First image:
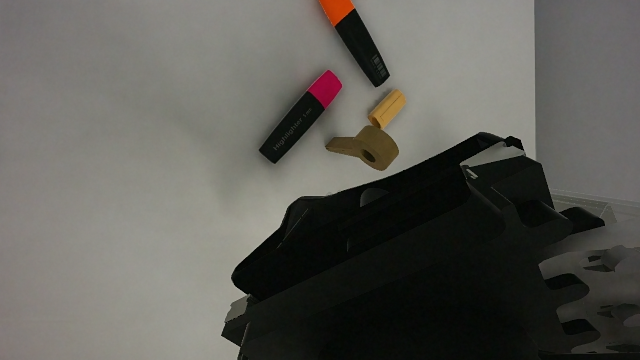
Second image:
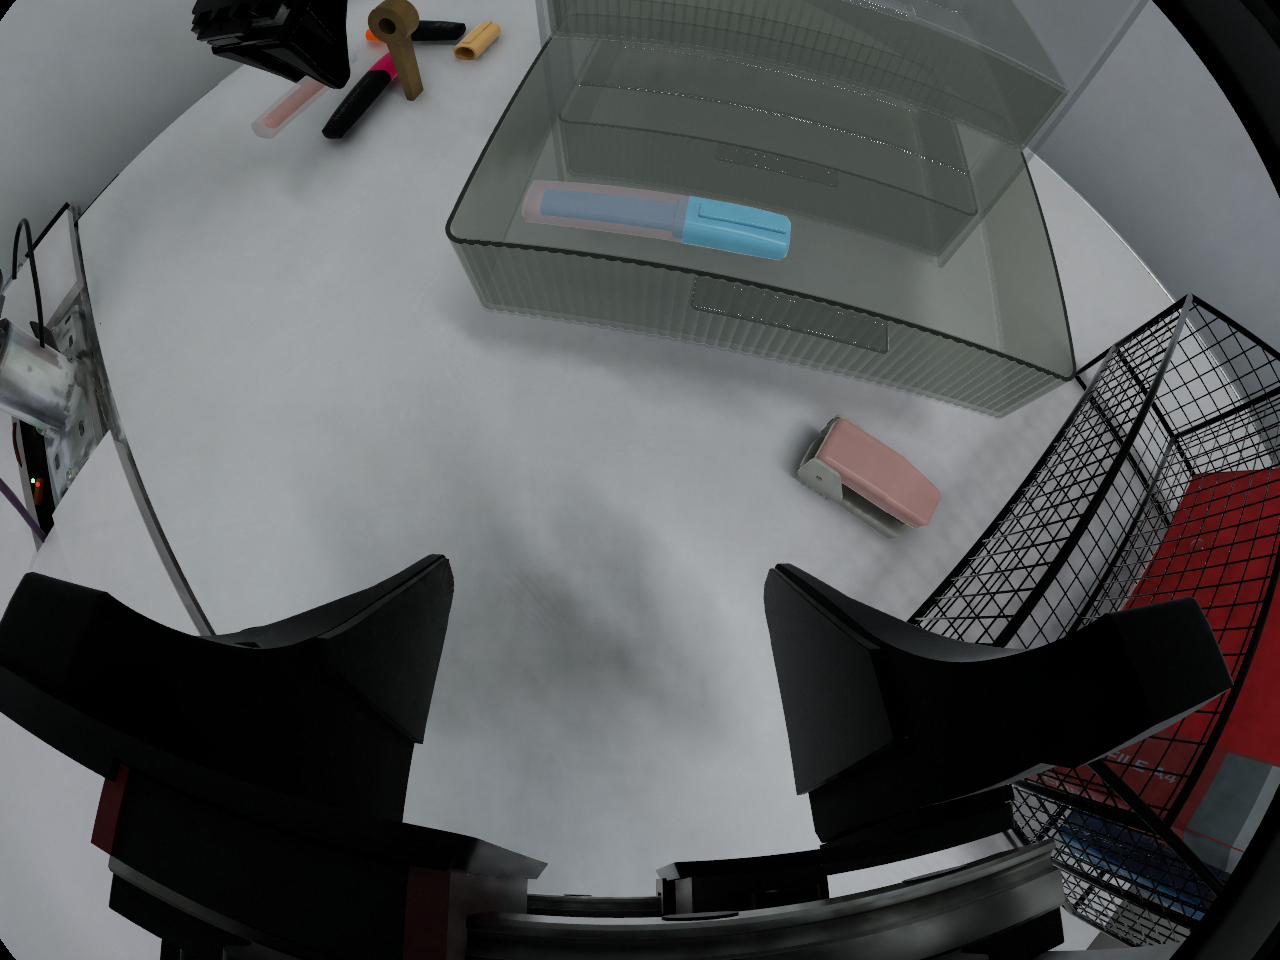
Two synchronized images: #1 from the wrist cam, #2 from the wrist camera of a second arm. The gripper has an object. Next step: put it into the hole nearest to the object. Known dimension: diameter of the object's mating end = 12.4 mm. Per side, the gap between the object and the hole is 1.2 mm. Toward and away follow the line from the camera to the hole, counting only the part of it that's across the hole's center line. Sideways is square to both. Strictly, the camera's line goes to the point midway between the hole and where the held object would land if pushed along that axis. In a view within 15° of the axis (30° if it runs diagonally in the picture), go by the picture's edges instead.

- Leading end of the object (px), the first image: (341, 190)
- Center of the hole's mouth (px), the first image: (367, 155)
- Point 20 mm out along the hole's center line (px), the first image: (351, 174)
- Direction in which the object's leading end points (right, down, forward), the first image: [0.68, -0.69, 0.26]
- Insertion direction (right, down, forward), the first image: [0.67, -0.73, 0.15]
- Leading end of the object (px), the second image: (358, 49)
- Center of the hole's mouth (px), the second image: (387, 26)
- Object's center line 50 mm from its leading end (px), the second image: (305, 90)
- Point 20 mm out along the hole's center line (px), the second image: (370, 41)
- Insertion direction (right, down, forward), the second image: [0.32, -0.92, 0.23]
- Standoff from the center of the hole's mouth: 34.5 mm
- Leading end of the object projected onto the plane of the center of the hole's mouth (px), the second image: (387, 23)
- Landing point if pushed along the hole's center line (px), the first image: (370, 157)
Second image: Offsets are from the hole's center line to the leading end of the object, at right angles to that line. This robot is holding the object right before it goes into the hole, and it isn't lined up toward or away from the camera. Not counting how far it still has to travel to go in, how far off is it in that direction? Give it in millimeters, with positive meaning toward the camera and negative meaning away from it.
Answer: +2.5 mm
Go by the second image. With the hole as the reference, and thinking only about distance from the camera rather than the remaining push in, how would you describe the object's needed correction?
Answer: Further from the camera
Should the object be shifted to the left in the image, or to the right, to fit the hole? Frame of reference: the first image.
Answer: It should be shifted to the left.
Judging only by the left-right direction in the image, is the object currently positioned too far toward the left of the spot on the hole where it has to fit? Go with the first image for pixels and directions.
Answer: No
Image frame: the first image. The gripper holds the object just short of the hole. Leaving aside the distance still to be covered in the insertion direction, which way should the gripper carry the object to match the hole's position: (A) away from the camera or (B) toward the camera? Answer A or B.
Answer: A
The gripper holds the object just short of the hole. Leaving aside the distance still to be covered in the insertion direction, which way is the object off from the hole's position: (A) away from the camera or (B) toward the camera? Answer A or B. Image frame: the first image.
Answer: B
